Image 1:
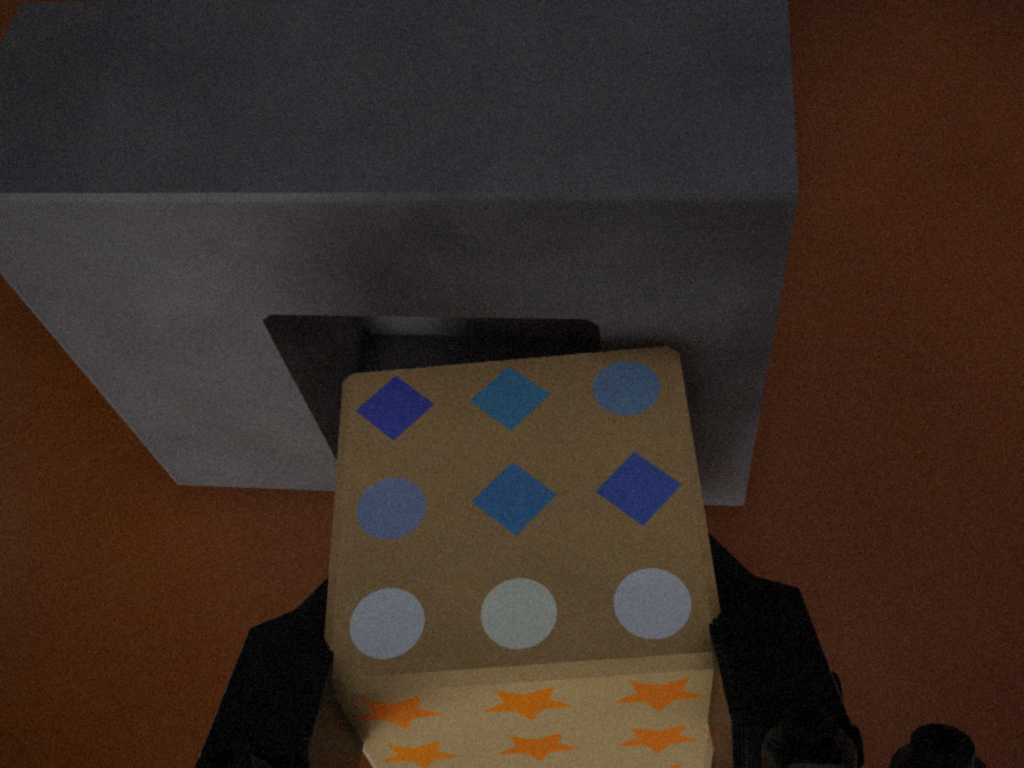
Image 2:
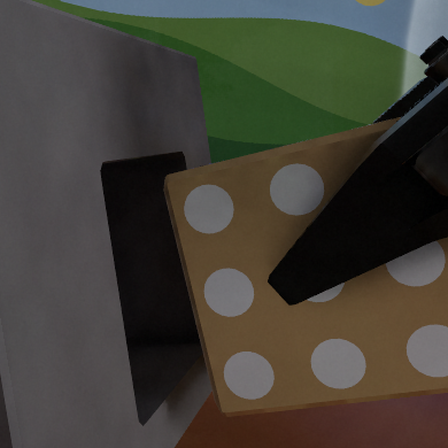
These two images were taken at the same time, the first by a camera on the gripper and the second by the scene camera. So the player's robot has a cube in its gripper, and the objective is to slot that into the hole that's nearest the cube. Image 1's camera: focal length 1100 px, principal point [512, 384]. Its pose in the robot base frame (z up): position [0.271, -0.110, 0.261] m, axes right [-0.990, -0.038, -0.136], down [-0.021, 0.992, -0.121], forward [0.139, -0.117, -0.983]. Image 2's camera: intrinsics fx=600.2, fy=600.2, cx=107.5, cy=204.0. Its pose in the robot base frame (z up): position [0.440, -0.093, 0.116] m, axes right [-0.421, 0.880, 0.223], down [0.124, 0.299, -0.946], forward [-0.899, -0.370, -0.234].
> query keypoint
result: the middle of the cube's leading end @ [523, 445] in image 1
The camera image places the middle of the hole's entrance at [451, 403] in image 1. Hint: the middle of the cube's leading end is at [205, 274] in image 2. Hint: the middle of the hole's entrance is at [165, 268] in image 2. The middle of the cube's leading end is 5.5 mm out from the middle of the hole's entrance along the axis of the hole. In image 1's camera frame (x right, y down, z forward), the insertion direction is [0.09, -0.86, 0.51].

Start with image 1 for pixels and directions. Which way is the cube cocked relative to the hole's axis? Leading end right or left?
left
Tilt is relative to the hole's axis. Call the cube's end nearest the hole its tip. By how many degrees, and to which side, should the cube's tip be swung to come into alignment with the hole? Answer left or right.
7 degrees, right
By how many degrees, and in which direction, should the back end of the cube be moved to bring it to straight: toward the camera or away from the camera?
7°, away from the camera
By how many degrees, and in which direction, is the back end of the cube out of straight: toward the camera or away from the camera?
7°, toward the camera
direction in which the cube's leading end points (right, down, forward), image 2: [-0.92, 0.22, 0.31]
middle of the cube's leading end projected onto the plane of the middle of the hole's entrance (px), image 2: [184, 275]
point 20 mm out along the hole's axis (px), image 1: [437, 507]
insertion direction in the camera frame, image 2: [-0.89, 0.11, 0.43]
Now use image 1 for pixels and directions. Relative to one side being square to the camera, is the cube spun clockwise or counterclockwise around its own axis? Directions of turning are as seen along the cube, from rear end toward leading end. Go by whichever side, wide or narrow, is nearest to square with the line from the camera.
counterclockwise
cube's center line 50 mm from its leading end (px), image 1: [536, 725]
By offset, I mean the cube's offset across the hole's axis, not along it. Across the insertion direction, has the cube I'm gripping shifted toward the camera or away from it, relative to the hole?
It has shifted away from the camera.
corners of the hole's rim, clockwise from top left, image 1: [258, 314], [598, 319], [609, 476], [340, 466]
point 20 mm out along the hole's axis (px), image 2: [249, 262]
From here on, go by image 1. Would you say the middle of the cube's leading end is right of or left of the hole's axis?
right
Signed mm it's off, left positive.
-13.3 mm
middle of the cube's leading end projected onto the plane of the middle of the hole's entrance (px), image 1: [525, 417]
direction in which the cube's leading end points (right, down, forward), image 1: [-0.03, -0.80, 0.60]
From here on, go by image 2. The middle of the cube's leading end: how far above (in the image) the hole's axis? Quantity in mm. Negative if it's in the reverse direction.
-2.0
